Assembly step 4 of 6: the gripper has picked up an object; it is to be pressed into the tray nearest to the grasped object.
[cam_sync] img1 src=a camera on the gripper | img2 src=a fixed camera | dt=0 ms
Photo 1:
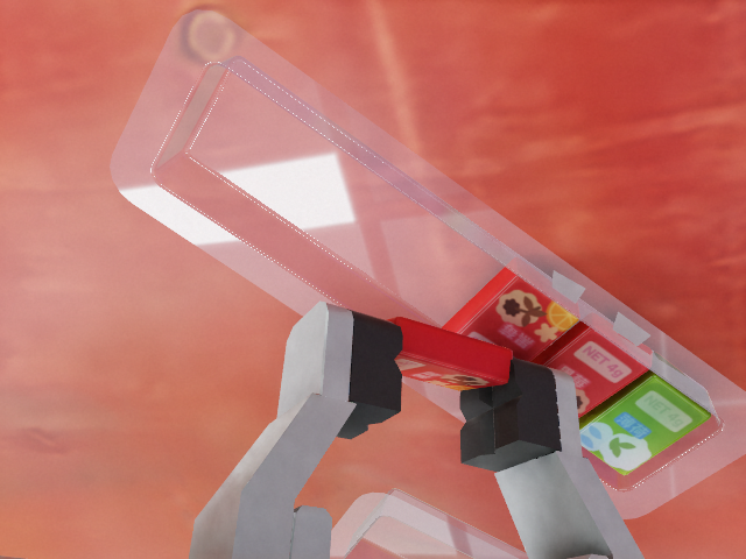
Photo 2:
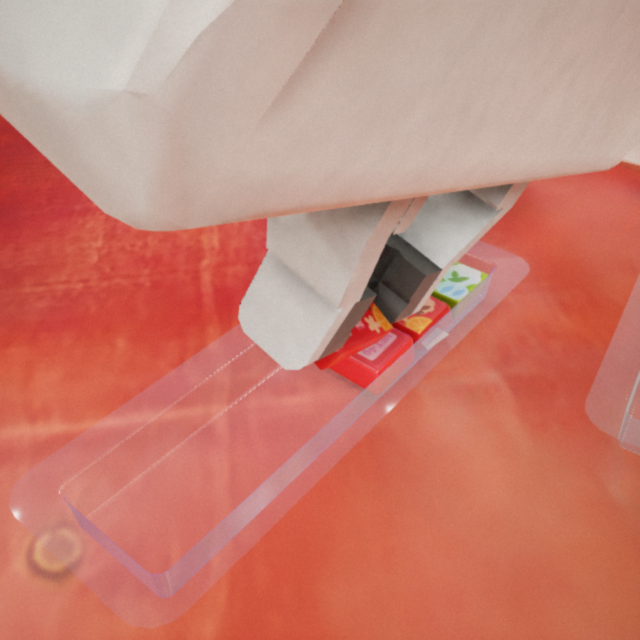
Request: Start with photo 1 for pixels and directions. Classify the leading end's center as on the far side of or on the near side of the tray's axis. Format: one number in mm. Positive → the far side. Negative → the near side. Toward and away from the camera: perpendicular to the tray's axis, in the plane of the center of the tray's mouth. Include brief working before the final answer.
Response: Photo 1: leading end at (434, 338), tray at (442, 303)
Photo 2: leading end at (327, 328), tray at (318, 356)
Let g be the gap along the axis, d the offset away from photo 1's camera, and s the offset to the right in photo 1
s ≈ 0.0 mm
In photo 1 it looks 6.8 mm out along the axis: 0.58 g + 0.81 d = 6.8
In photo 2 it looks 6.4 mm out along the axis: 0.74 g - 0.15 d + 0.65 s = 6.4
Solving: g = 9.0 mm, d = 1.9 mm
Answer: +1.9
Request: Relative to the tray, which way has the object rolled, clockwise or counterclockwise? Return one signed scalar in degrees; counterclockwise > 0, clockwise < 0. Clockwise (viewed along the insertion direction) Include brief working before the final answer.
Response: Across its leading end, its midline runs from (375, 321) to (489, 354)
Matched to the tray, that would run from (374, 321) to (490, 353)
So it's rolled about 1° clockwise
Answer: -1
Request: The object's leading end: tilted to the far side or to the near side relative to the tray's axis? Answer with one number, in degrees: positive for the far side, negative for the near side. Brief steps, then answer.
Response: If it were straight, the object would be seen about 38° from end-on
It's seen about 76° from end-on
Its back end leans 76 - 38 = 38° to the far side, so its leading end points to the near side
Answer: -38
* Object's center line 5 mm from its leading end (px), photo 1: (431, 363)
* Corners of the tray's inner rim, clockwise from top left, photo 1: (211, 59), (728, 426), (623, 493), (149, 177)
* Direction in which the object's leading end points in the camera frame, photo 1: [0.16, -0.94, 0.31]
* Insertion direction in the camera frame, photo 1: [0.21, -0.54, 0.82]
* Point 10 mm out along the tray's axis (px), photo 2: (319, 323)
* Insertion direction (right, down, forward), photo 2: [-0.01, 0.78, 0.63]
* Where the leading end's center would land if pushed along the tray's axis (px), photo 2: (326, 358)
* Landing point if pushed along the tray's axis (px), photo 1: (440, 310)
